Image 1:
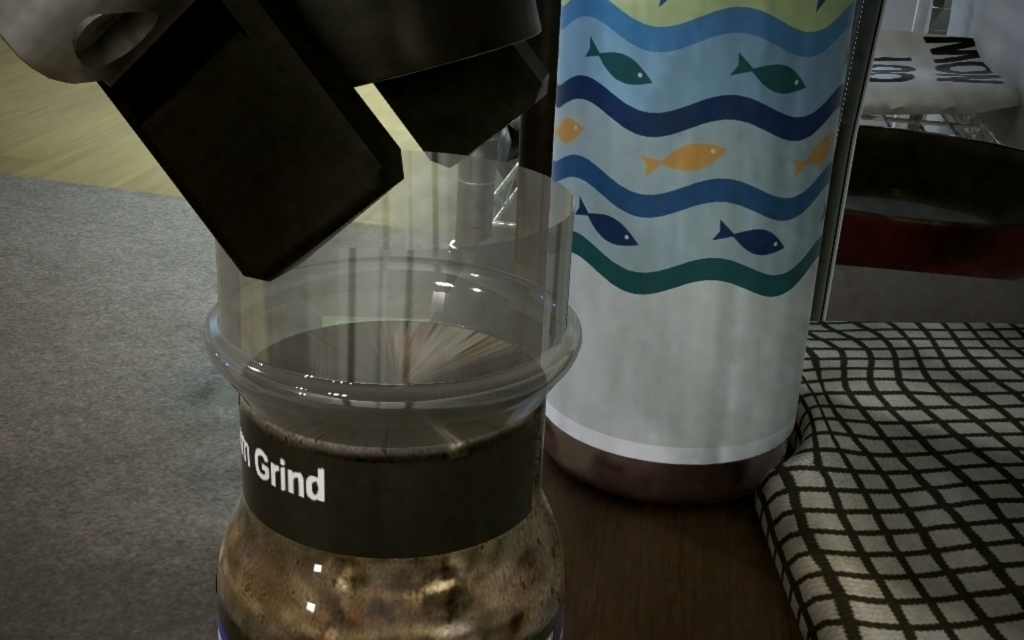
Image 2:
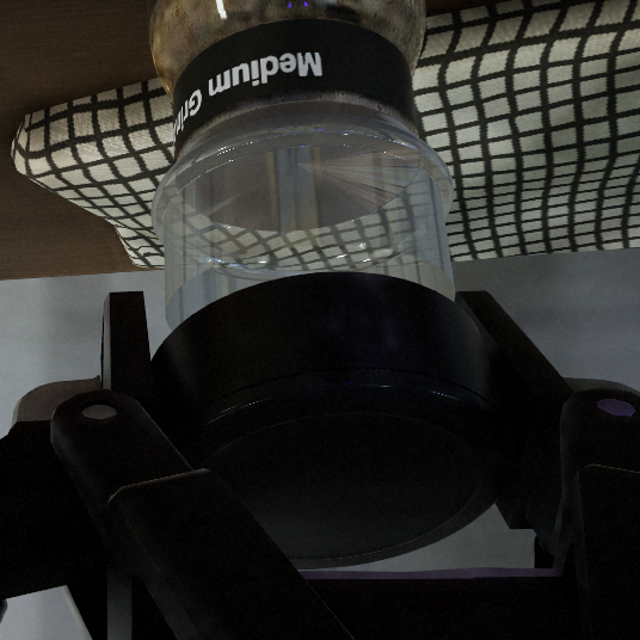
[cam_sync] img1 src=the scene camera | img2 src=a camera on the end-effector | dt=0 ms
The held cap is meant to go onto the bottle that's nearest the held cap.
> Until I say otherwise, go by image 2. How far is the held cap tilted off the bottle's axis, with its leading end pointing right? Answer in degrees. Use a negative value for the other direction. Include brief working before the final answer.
Leading end at (312, 383)
10 mm back along its center line: (320, 437)
If it were straight, that would be at (317, 445)
The difference has a component of 4.2 px right
At about 6.76 px/mm, that's 4.2 / 6.76 = 0.6 mm
Its tail end leans asin(0.6 / 10) = 3° that way, so its leading end points left
Final answer: -3
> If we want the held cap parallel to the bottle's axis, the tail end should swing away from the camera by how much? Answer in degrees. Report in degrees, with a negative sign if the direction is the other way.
16
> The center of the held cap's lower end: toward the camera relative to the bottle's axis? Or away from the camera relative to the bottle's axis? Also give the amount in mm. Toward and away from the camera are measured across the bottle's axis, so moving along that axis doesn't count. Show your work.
Image 2: leading end at (312, 383), bottle at (300, 221)
Image 1: leading end at (345, 77), bottle at (395, 313)
Let g be the gap along the axis, d the offset away from image 2's camera, and s the offset to the right in image 2
s ≈ -0.1 mm
In image 2 it looks 25.1 mm out along the axis: 0.88 g + 0.48 d = 25.1
In image 1 it looks -6.7 mm across the axis (right is positive): 0.98 d + 0.2 s = -6.7
Solving: g = 32.2 mm, d = -6.8 mm
Final answer: toward, 6.8 mm
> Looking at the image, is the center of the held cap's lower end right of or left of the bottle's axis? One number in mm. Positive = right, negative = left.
-0.1
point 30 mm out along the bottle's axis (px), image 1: (397, 98)
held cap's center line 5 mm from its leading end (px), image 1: (335, 38)
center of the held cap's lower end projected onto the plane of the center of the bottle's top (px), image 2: (297, 201)
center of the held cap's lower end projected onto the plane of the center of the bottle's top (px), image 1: (347, 309)
